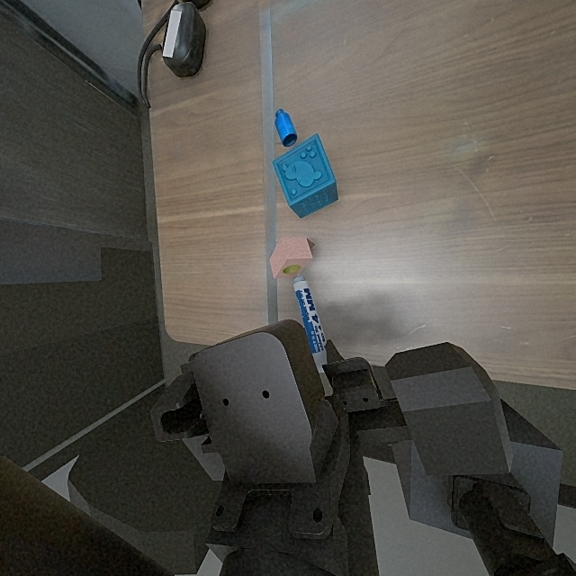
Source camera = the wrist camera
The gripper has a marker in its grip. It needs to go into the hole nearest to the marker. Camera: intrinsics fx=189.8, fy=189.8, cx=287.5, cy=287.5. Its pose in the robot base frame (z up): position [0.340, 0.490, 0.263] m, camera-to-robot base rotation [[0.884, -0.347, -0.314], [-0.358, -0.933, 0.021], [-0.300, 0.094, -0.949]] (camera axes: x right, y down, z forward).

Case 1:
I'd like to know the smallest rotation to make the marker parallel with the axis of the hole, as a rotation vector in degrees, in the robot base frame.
[0, 0, 0]

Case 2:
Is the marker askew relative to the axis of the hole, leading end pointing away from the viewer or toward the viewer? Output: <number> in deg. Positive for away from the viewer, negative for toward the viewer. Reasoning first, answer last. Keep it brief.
If it were straight, the marker would be seen about 69° from end-on
It's seen about 69° from end-on
Its rear end leans 69 - 69 = 0°
Final answer: 0

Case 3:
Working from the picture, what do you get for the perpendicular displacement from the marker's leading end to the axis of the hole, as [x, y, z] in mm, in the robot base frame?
[-1.8, 4.3, 13.0]

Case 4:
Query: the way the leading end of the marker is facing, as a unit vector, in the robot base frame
[0.00, 0.95, -0.31]

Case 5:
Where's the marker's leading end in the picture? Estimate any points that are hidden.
(298, 275)

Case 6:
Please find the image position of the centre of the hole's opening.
(291, 269)

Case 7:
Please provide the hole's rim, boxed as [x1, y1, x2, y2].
[283, 265, 299, 273]

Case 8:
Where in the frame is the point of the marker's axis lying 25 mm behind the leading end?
(304, 296)

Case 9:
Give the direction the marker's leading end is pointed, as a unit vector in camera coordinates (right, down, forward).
[-0.25, -0.92, 0.31]

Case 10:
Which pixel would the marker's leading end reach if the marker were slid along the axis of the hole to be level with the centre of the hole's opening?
(297, 272)

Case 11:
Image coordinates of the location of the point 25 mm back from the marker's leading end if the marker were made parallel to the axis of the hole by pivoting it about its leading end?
(304, 296)
